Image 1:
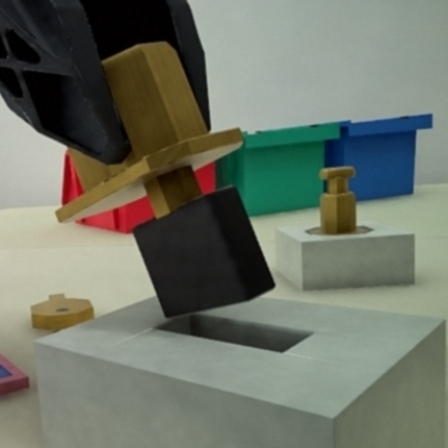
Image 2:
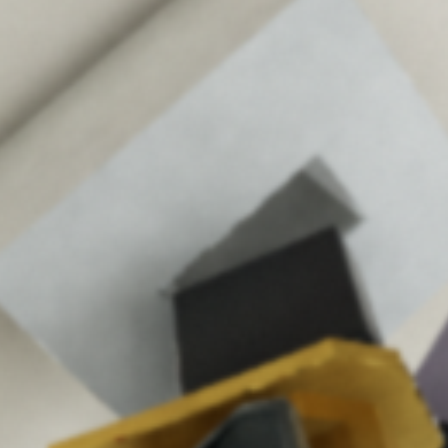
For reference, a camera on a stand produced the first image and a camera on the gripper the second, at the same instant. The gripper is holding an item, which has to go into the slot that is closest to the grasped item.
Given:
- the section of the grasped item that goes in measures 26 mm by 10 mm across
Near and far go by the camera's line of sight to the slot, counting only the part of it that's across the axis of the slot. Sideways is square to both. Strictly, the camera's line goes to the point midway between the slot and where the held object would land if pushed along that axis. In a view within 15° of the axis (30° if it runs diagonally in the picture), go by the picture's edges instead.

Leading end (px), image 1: x=218, y=305
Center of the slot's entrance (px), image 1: x=229, y=330
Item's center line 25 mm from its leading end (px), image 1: x=176, y=198
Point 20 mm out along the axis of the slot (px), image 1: x=225, y=238
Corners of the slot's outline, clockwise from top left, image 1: x=153, y=328, x=188, y=312, x=313, y=332, x=281, y=351
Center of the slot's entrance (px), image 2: x=266, y=254
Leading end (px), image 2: x=264, y=279
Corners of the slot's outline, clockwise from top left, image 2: x=160, y=291, x=317, y=154, x=366, y=217, x=216, y=349
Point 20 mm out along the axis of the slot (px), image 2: x=322, y=313
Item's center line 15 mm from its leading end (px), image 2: x=278, y=351
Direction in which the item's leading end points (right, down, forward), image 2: [-0.08, -0.42, 0.90]
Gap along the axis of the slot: 5 mm
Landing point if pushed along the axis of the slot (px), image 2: x=251, y=265
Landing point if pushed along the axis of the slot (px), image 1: x=219, y=327
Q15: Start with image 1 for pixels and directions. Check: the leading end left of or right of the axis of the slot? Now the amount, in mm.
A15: 2 mm left
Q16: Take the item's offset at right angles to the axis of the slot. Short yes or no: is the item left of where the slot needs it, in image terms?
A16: Yes
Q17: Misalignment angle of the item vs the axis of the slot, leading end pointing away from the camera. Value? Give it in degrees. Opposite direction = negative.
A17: -8
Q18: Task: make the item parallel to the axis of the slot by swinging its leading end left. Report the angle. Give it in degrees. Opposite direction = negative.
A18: 18
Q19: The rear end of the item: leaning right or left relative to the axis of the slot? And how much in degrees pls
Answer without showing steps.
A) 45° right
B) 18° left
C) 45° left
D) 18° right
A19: B
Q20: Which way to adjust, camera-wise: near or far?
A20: Near.
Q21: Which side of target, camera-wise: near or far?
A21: Far.
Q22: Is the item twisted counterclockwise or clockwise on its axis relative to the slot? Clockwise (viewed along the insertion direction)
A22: Clockwise
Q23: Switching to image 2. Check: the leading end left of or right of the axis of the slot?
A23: Left
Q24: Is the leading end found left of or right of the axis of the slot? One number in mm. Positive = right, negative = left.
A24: -3
